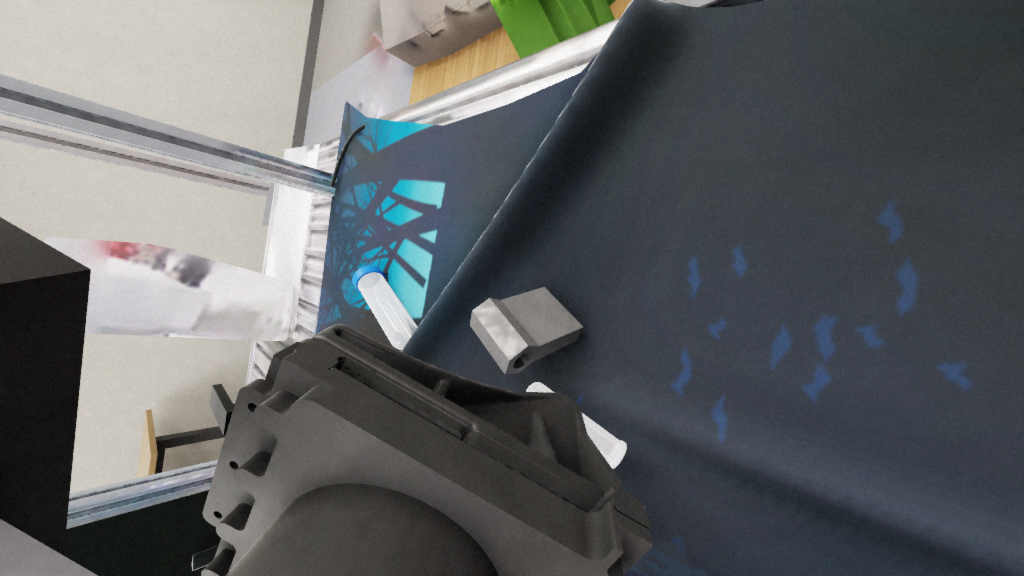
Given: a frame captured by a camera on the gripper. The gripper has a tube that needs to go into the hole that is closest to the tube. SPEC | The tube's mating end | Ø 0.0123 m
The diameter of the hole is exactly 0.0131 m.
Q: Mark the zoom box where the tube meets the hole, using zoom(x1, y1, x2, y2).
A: zoom(420, 320, 590, 490)
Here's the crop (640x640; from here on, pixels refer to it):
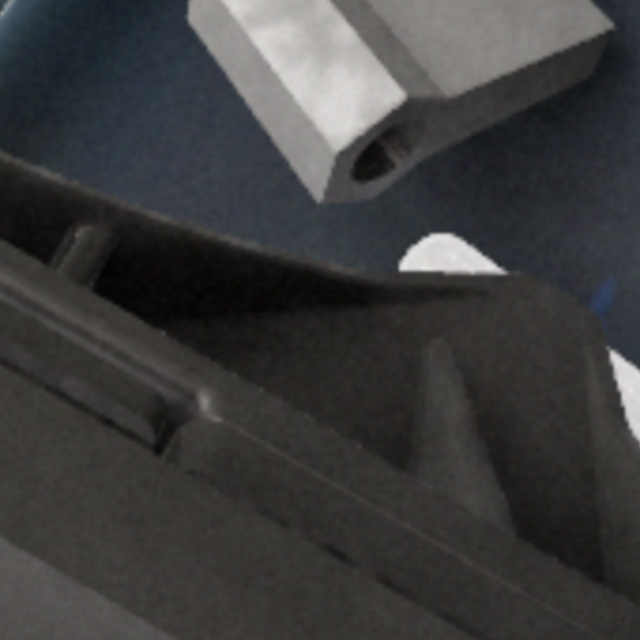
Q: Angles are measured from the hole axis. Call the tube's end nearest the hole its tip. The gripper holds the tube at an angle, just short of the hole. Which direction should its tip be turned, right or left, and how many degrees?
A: Right, 16.7 degrees
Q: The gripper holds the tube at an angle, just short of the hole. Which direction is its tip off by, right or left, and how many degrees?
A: Left, 16.7 degrees
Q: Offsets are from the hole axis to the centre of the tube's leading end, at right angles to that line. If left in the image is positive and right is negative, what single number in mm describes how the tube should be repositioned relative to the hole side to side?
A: -6.8 mm
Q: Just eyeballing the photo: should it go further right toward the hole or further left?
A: It should go further right.
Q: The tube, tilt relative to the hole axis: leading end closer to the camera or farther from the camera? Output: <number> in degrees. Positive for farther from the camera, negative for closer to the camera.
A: -17.1
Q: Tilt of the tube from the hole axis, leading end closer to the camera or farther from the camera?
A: Closer
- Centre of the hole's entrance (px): [388, 151]
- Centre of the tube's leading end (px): [406, 255]
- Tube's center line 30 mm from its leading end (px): [590, 393]
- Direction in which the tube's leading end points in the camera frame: [-0.81, -0.54, 0.23]
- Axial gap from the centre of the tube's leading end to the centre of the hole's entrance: 13.7 mm
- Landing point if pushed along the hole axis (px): [351, 180]
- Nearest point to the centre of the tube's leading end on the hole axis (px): [444, 224]
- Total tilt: 23.7°
